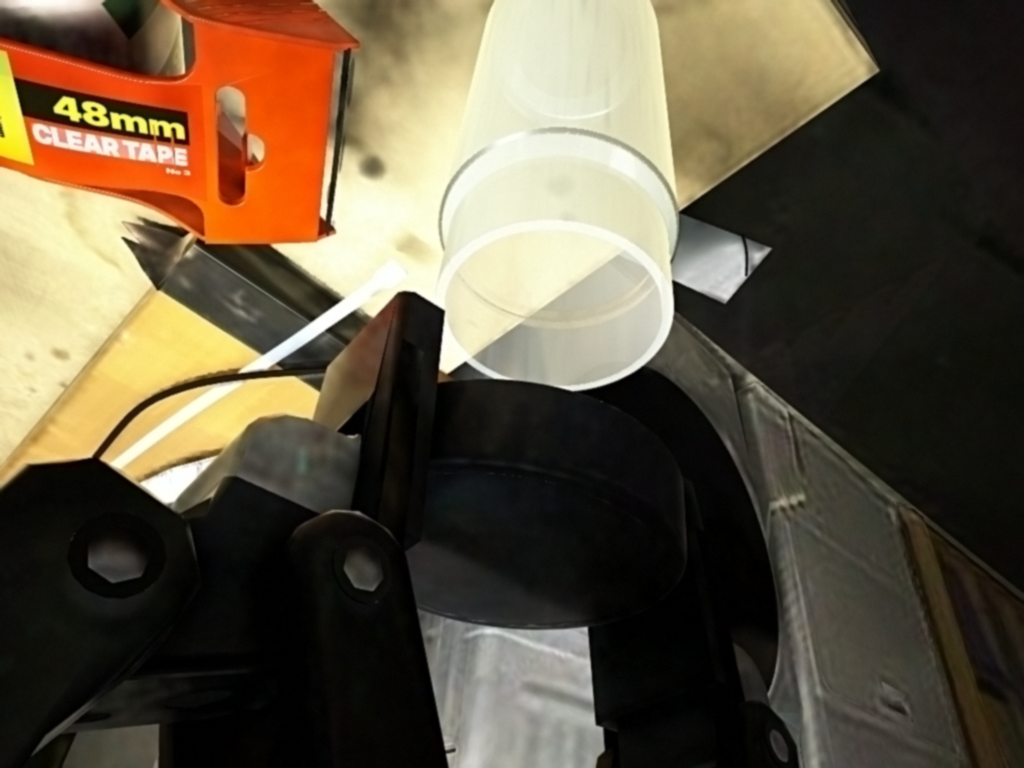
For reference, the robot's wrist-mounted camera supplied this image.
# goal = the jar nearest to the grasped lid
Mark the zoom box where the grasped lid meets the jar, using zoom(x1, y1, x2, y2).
zoom(220, 100, 830, 710)
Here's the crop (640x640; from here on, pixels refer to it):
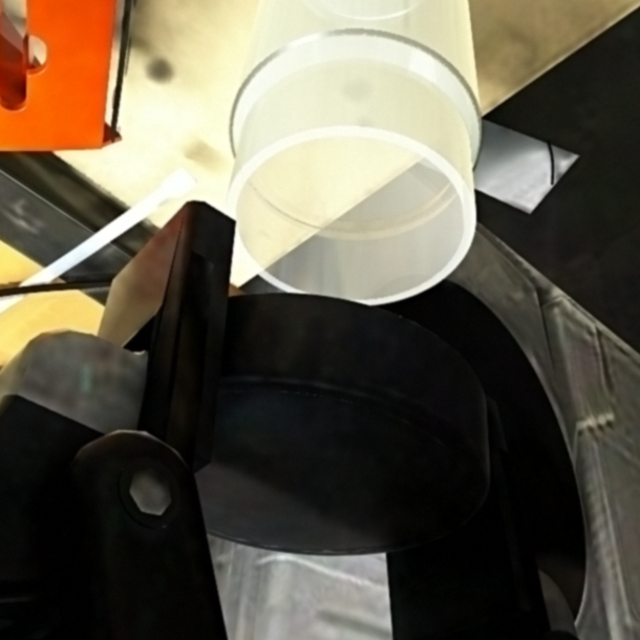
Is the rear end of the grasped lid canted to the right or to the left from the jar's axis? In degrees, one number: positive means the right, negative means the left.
-1
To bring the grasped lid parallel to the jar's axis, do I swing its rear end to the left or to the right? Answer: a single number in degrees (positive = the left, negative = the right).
-1
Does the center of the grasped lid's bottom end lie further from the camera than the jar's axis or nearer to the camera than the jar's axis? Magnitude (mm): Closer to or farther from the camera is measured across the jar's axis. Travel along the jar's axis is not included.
6.0 mm further
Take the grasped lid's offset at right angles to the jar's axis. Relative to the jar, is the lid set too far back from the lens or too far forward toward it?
Too far back from the lens, 6.0 mm.
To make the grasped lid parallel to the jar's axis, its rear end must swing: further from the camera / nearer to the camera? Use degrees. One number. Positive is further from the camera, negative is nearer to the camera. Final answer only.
0
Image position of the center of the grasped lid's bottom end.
(304,406)
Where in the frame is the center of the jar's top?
(348,227)
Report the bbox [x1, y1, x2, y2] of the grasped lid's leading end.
[129, 291, 485, 487]
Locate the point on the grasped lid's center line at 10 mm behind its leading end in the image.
(296,470)
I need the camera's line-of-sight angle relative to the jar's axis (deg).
45
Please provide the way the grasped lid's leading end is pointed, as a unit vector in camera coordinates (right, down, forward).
[0.10, -0.76, 0.64]
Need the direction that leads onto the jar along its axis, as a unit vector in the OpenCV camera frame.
[0.08, -0.77, 0.64]
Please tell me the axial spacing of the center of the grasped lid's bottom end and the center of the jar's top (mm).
30.9
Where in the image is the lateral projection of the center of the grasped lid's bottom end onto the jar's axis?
(338,386)
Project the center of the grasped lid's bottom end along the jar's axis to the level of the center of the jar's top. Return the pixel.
(319,250)
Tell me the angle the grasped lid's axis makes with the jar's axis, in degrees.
1
